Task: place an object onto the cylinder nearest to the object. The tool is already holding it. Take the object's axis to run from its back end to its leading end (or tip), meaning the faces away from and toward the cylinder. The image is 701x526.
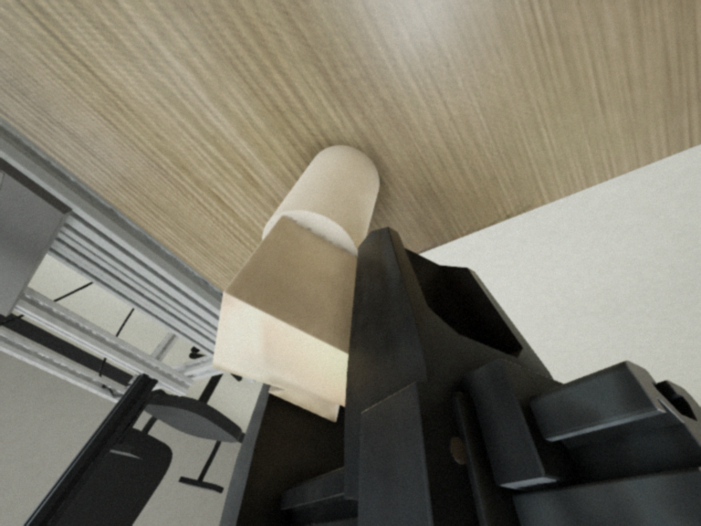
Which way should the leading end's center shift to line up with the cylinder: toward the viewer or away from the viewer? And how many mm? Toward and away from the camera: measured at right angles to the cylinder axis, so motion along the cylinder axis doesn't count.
7 mm toward
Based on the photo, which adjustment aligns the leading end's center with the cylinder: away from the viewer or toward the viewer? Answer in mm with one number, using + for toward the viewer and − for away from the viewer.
7
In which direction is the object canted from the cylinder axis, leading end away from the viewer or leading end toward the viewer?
away
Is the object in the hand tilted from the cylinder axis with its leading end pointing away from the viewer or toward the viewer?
away
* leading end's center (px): [364, 293]
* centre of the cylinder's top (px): [309, 253]
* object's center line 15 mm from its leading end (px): [355, 332]
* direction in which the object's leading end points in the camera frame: [0.18, -0.61, 0.77]
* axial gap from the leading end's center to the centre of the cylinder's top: 2 mm
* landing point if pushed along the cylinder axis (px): [365, 289]
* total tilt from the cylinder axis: 4 degrees
